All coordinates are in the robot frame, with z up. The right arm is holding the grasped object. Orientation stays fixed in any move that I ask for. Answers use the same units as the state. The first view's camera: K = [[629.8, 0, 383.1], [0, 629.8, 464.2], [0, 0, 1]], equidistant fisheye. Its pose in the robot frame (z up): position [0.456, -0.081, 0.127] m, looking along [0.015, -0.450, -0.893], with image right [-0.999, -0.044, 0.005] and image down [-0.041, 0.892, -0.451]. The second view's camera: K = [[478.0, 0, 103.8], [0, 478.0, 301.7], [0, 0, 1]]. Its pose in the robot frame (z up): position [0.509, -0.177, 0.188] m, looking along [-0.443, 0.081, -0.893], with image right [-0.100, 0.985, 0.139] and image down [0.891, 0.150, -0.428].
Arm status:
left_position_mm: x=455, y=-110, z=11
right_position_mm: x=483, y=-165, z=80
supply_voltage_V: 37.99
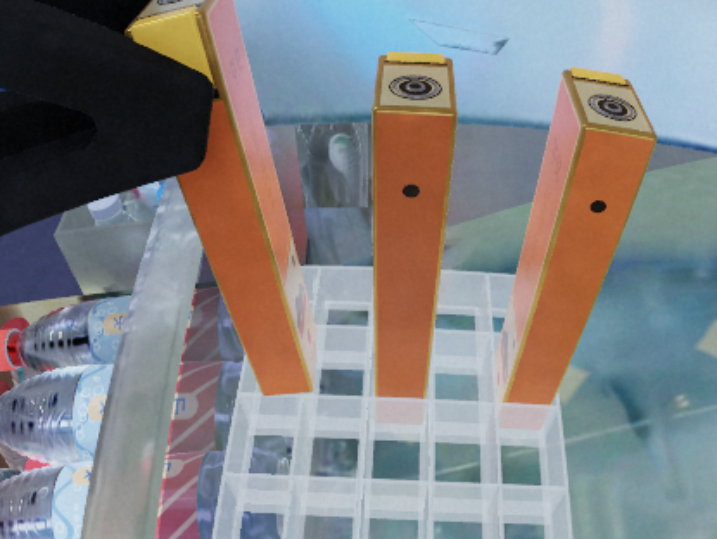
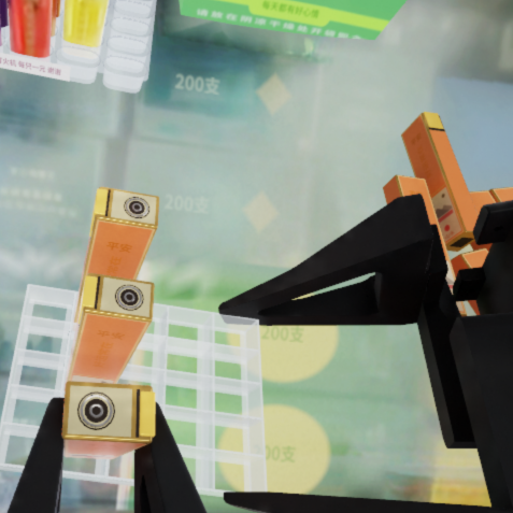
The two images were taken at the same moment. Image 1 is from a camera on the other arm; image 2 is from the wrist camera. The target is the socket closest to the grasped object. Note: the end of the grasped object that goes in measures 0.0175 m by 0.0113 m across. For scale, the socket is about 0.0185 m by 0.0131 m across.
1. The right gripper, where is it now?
x=483, y=-165, z=80
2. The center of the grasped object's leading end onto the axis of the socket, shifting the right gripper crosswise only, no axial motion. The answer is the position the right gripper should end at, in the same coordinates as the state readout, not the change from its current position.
x=487, y=-168, z=80
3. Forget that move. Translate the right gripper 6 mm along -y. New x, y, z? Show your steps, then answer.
Now at x=483, y=-165, z=80
Move by x=0, y=-6, z=0
x: 483 + 0 = 483
y: -165 - 6 = -171
z: 80 + 0 = 80
=> x=483, y=-171, z=80
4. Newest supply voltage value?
37.99 V
